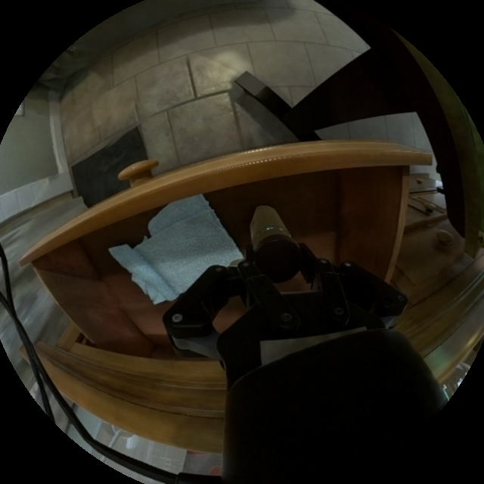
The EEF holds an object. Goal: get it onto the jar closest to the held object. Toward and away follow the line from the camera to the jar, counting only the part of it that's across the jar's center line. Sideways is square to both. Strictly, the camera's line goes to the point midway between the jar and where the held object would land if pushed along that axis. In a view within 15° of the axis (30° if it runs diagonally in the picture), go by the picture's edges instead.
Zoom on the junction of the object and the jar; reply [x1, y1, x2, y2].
[220, 210, 320, 310]
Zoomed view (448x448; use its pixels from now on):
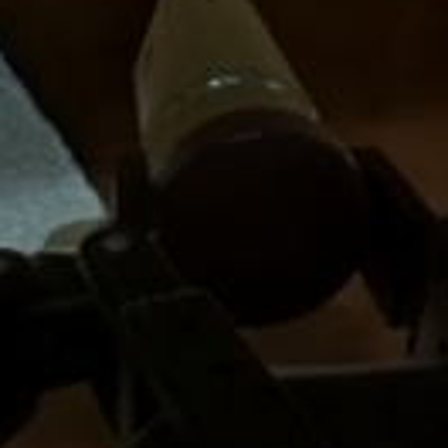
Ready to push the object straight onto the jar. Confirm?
Not yet. Tilt the object's tail end 3° further from the camera, pivoting on its leading end. Then guide it straight on.
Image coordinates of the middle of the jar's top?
(246, 187)
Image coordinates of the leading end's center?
(253, 207)
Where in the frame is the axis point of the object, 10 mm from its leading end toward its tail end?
(261, 232)
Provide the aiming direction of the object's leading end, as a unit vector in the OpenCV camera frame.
[0.00, -0.42, 0.91]
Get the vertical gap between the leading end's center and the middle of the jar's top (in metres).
0.009 m
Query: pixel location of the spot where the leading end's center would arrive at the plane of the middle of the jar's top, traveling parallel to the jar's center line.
(245, 183)
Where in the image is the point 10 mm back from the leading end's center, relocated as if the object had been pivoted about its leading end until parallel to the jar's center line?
(262, 234)
